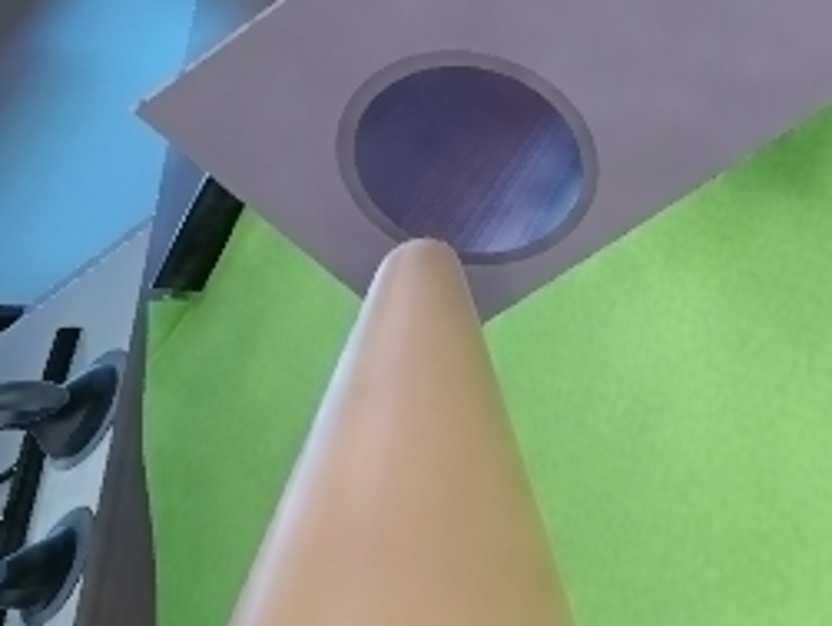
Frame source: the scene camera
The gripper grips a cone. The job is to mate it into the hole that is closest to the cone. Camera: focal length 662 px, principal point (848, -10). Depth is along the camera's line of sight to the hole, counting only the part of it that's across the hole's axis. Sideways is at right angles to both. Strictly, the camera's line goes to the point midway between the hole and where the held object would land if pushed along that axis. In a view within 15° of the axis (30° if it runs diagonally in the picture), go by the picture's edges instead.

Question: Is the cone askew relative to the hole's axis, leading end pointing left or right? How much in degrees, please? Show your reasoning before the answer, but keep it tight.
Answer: Leading end at (420, 247)
20 mm back along its center line: (405, 481)
If it were straight, that would be at (253, 466)
The difference has a component of 137.5 px right
At about 16.06 px/mm, that's 137.5 / 16.06 = 8.6 mm
Its tail end leans asin(8.6 / 20) = 25° that way, so its leading end points left
Answer: 25 deg left
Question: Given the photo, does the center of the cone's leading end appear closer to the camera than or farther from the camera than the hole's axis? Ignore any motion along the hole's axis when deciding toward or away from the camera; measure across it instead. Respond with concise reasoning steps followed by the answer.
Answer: Leading end at (420, 247), hole at (470, 164)
Gap along the axis ≈ 10.1 mm
Pushed straight in, it lands at (470, 181)
Its miss has a component of 16.0 px farther from the camera
Scale that way ≈ 8.37 px/mm
Offset = 16.0 / 8.37 = 1.9 mm
Answer: farther
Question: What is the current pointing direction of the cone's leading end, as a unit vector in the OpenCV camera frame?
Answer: [-0.43, -0.51, 0.74]
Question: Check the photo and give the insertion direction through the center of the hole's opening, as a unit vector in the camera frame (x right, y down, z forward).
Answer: [-0.09, -0.31, 0.94]
